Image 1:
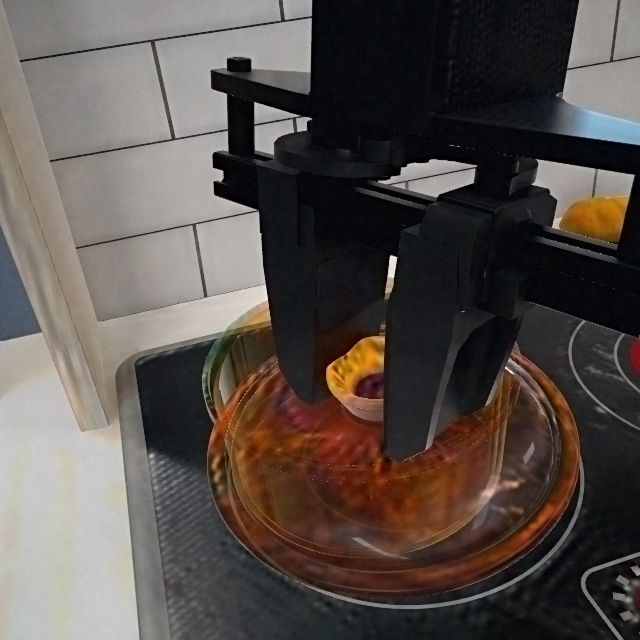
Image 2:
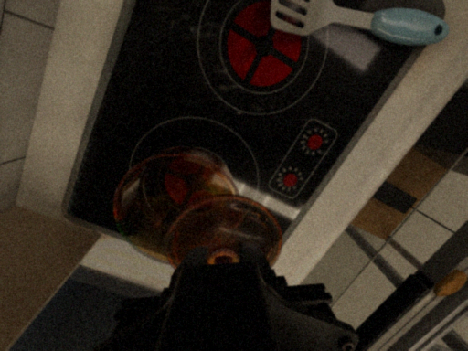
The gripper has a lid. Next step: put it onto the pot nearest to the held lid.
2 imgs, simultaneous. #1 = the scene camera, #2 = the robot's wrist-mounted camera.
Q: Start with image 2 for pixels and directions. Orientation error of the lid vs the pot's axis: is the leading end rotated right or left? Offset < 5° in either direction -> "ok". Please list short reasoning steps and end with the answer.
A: Leading end at (224, 244)
10 mm back along its center line: (224, 255)
If it were straight, that would be at (224, 254)
The difference has a component of 0.3 px right
At about 1.48 px/mm, that's 0.3 / 1.48 = 0.2 mm
Its back end leans asin(0.2 / 10) = 1° that way, so its leading end points left
Answer: ok
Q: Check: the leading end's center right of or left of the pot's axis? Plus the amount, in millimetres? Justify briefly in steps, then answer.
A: Leading end at (224, 244), pot at (179, 214)
Gap along the axis ≈ 5.5 mm
Pushed straight on, it lands at (224, 240)
Its miss has a component of 47.4 px right
Scale that way ≈ 1.41 px/mm
Offset = 47.4 / 1.41 = 33.6 mm
Answer: Right, 33.6 mm
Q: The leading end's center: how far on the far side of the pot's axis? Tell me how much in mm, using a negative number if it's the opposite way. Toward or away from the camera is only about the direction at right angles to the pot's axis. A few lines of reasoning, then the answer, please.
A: Image 2: leading end at (224, 244), pot at (179, 214)
Image 1: leading end at (387, 435), pot at (359, 360)
Let g be the gap along the axis, d the offset away from image 2's camera, and s the offset to the right in image 2
s ≈ 33.7 mm
In image 2 it looks 11.3 mm out along the axis: 0.53 g + 0.83 d - 0.17 s = 11.3
In image 1 it looks -17.9 mm out along the axis: 0.8 g - 0.34 d - 0.49 s = -17.9
Solving: g = 5.5 mm, d = 17.0 mm
Answer: 17.0
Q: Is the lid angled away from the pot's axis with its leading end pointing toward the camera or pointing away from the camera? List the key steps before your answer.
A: Leading end at (224, 244)
10 mm back along its center line: (224, 255)
If it were straight, that would be at (224, 254)
The difference has a component of 0.6 px away from the camera
At about 1.22 px/mm, that's 0.6 / 1.22 = 0.5 mm
Its back end leans asin(0.5 / 10) = 3° that way, so its leading end points toward the camera
Answer: Toward
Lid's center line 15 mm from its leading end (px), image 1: (382, 387)
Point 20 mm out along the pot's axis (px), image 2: (173, 231)
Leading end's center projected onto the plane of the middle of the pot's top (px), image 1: (388, 453)
